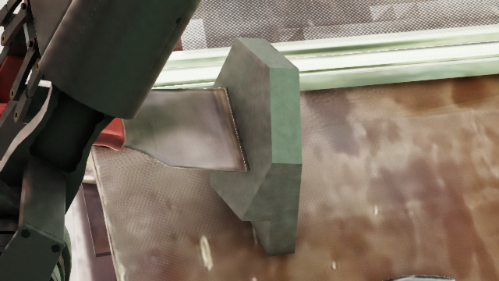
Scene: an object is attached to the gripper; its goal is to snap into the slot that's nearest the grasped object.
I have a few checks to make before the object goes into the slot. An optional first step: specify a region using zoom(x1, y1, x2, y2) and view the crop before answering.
zoom(30, 10, 280, 260)
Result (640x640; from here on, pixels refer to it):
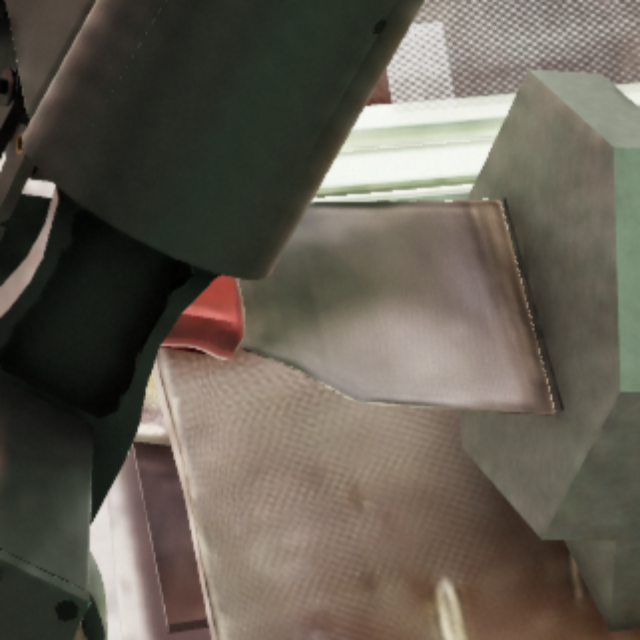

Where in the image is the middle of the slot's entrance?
[533, 302]

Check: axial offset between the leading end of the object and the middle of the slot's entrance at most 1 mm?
Yes

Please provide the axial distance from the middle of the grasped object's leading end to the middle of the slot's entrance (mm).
0.6

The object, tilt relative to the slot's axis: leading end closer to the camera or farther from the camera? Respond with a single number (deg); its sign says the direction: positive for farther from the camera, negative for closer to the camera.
0

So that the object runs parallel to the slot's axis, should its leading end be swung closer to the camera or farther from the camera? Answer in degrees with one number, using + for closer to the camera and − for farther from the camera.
0

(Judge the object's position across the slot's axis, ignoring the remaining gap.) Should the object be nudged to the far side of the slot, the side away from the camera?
No

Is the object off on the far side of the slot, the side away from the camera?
Yes

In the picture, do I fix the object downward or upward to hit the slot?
Fix it upward in the picture.

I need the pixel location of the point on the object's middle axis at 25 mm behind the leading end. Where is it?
[451, 304]

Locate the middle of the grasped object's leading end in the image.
[527, 306]

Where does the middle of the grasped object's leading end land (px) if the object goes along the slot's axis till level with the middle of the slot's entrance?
[529, 306]

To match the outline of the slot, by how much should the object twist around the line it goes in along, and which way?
Anticlockwise, 2°.

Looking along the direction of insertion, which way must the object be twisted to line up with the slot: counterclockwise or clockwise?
counterclockwise

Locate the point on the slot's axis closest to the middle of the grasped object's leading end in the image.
[531, 302]

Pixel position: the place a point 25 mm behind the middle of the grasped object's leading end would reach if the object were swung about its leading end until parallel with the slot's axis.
[452, 303]
